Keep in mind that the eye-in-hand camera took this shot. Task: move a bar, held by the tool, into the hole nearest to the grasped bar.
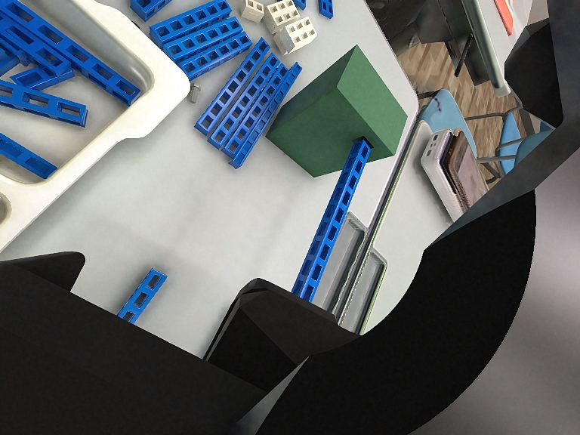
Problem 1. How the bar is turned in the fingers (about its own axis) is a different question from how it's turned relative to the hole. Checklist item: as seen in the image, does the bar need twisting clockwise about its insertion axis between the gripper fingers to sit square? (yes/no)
No
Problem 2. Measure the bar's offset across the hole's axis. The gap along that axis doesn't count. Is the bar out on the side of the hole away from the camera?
No
